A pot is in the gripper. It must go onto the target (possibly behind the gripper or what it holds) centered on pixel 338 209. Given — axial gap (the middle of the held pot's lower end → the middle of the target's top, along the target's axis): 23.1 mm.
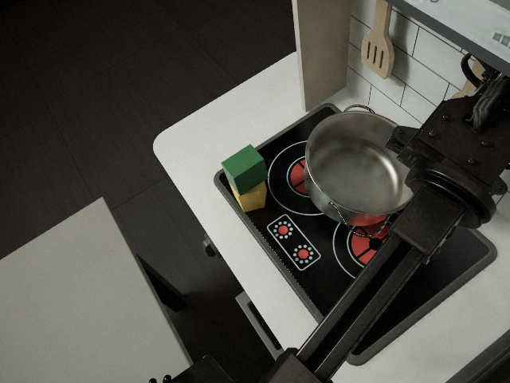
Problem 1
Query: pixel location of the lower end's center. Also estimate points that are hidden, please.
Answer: (350, 183)
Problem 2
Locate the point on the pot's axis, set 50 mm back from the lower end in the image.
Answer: (364, 160)
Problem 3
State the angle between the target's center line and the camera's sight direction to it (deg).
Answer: 27.6°
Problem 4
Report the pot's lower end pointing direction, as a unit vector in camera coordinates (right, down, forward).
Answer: [-0.07, 0.44, 0.90]
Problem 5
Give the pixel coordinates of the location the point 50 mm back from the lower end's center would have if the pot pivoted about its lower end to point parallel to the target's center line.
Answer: (352, 157)
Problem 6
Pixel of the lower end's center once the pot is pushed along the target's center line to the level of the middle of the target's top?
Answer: (349, 193)
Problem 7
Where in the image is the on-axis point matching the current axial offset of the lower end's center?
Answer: (339, 199)
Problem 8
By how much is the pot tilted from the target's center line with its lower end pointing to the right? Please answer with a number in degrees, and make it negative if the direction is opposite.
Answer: -13.9
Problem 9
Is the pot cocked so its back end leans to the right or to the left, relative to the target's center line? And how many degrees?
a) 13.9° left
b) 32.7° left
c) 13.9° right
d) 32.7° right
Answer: c
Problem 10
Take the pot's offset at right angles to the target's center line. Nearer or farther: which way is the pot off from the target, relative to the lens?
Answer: Farther
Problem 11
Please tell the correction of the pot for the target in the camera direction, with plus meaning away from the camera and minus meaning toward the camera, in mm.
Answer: -21.3 mm
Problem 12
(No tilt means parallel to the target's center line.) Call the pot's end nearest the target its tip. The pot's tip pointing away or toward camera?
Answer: away
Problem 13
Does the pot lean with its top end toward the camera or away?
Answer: toward
